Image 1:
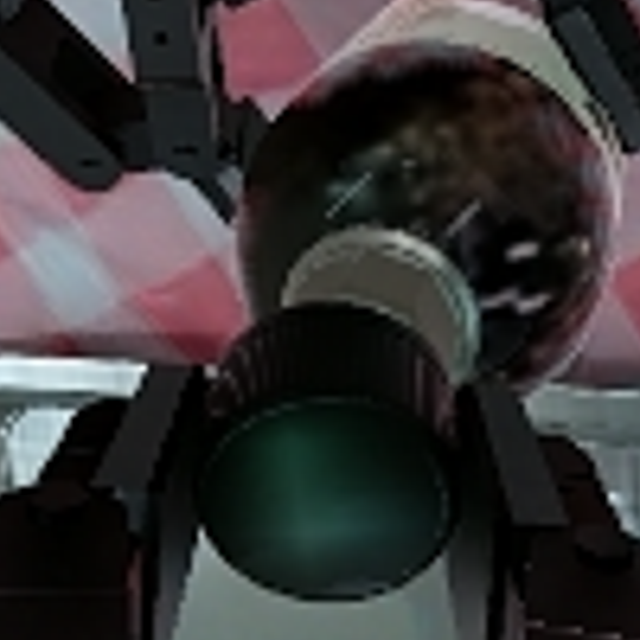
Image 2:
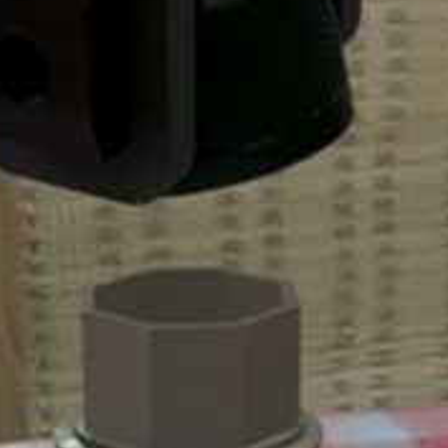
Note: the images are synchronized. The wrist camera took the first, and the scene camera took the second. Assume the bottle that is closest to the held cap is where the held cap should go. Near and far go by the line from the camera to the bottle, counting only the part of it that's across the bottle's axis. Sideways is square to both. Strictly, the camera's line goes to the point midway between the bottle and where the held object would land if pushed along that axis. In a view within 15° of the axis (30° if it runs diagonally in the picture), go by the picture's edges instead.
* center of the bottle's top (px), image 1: [355, 370]
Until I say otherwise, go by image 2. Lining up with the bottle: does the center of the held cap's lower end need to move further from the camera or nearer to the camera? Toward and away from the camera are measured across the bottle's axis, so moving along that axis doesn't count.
further
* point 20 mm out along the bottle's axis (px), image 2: [185, 108]
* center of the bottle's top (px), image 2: [188, 295]
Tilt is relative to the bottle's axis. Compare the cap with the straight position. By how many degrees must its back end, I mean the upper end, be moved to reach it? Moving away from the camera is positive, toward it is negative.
+6°
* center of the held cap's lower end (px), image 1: [331, 406]
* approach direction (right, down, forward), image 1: [0.25, -0.22, 0.94]
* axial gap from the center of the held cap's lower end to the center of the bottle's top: 16.8 mm
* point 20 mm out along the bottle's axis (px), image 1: [320, 445]
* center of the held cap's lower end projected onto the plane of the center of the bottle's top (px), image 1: [360, 347]
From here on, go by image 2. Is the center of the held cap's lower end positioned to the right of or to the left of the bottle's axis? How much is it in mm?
right, 2.9 mm
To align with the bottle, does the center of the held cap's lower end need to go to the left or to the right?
left
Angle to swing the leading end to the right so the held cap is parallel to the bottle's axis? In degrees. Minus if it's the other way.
-13
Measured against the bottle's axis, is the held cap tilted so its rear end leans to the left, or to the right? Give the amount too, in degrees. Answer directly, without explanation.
left, 13°
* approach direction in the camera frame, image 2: [-0.02, 0.95, 0.31]
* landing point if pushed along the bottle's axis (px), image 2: [215, 300]
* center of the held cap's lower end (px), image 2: [214, 142]
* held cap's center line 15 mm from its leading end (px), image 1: [326, 491]
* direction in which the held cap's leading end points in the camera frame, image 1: [0.06, -0.37, 0.93]
